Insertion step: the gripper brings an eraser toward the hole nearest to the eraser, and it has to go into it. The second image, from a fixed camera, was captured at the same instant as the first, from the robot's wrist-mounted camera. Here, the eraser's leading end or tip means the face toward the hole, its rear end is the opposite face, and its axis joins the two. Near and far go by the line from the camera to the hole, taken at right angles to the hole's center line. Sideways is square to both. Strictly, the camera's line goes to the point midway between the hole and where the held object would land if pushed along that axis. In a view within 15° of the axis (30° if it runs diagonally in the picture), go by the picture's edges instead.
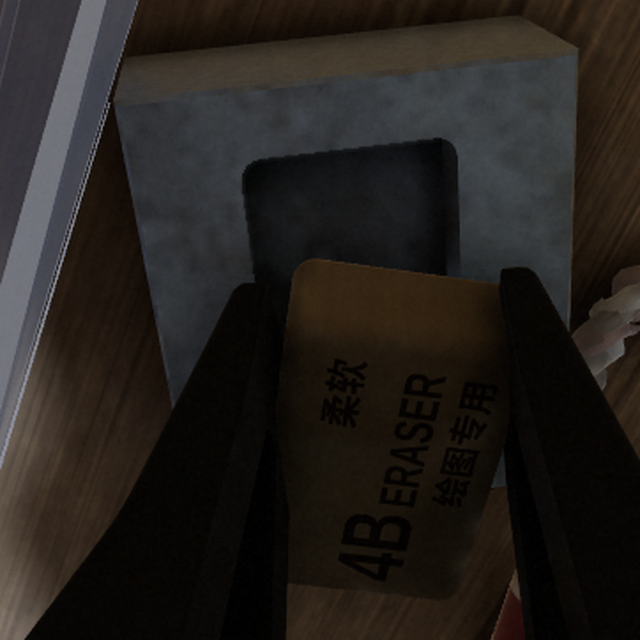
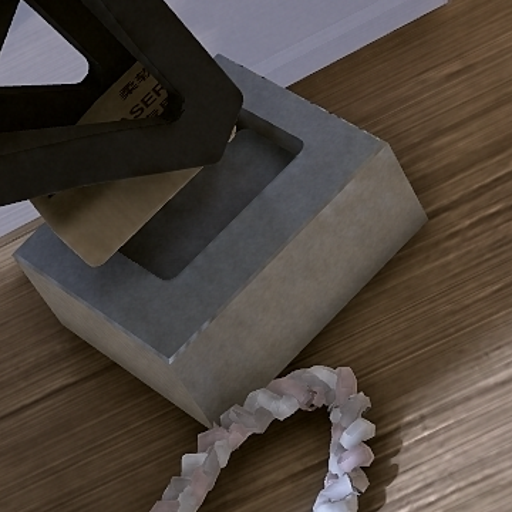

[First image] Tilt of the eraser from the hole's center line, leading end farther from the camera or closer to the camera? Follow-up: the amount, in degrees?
Closer, 5 degrees

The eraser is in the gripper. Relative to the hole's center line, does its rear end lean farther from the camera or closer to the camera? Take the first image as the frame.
Farther

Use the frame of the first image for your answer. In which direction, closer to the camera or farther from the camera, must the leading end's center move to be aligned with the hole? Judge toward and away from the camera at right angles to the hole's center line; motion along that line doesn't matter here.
Closer

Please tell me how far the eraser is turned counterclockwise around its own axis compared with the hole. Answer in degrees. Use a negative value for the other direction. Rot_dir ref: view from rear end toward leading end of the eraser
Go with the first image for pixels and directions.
-12

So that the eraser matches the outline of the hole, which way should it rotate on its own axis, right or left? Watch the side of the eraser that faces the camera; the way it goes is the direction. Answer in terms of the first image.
Left

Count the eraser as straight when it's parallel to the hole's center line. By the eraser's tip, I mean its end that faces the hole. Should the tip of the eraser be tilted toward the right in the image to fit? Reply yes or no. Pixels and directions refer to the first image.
no

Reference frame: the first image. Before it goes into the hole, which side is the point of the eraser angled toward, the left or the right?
It's angled toward the right.
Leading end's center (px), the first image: (381, 402)
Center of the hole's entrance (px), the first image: (361, 302)
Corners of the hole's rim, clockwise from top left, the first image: (238, 161), (457, 135), (464, 420), (277, 447)
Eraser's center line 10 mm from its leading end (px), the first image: (381, 458)
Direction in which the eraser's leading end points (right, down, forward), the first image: [0.02, -0.59, 0.80]
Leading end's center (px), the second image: (147, 177)
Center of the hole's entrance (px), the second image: (198, 189)
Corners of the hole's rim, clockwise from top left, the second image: (91, 233), (227, 99), (308, 143), (168, 284)
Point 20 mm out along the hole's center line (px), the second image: (158, 123)
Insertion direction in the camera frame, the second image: [0.38, 0.62, 0.69]
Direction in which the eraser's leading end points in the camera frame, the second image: [0.58, 0.58, 0.58]
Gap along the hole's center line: 1.2 cm
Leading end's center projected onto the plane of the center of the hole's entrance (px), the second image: (171, 216)
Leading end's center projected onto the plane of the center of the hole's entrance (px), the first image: (365, 355)
